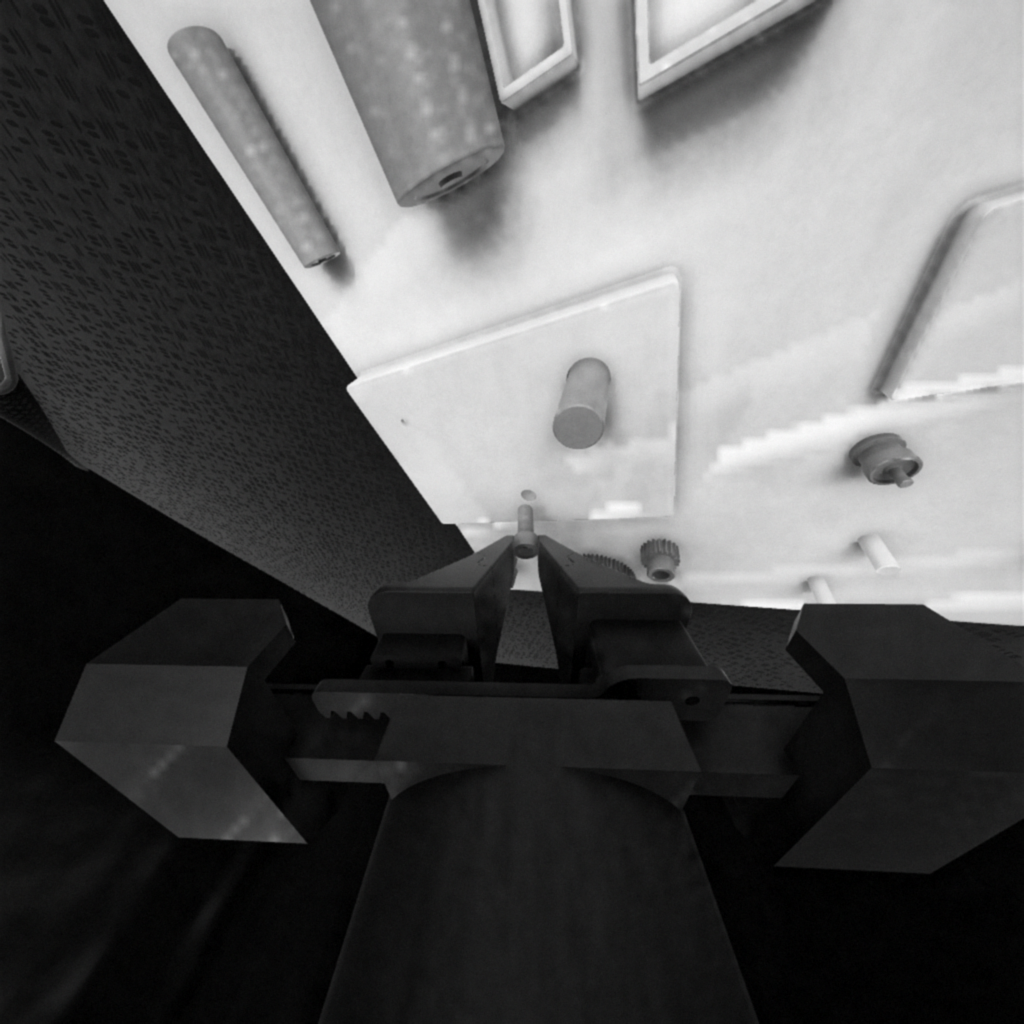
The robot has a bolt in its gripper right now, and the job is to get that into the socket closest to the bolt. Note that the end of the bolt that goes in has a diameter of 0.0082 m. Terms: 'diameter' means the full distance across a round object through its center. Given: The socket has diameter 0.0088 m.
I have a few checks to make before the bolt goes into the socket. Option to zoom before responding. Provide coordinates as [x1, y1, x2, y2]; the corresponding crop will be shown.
[460, 480, 560, 580]
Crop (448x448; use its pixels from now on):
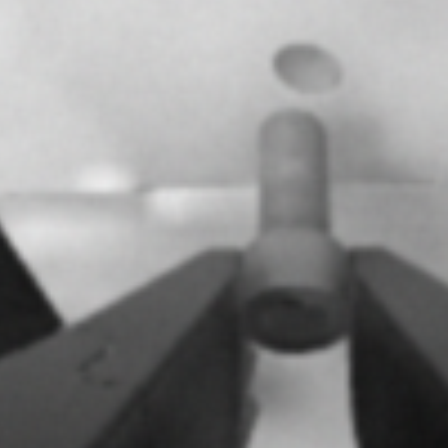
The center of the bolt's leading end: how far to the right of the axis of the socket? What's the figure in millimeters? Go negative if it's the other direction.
0.6
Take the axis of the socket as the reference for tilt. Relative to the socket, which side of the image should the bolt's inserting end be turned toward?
Right
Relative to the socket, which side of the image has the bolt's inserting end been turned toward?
Left
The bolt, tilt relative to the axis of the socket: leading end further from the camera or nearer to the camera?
further
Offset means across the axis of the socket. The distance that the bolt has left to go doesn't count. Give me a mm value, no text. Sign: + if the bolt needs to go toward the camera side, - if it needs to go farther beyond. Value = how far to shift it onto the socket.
-2.2
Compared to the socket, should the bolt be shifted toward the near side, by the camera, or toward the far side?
Toward the far side, 2.2 mm.
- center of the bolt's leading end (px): (292, 132)
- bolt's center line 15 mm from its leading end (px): (294, 227)
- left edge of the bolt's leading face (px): (258, 127)
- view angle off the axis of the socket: 46°
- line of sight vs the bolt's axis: 46°
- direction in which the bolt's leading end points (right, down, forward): [0.02, -0.73, 0.69]
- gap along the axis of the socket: 12.9 mm
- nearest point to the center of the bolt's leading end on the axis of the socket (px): (283, 142)
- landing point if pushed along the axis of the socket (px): (315, 60)
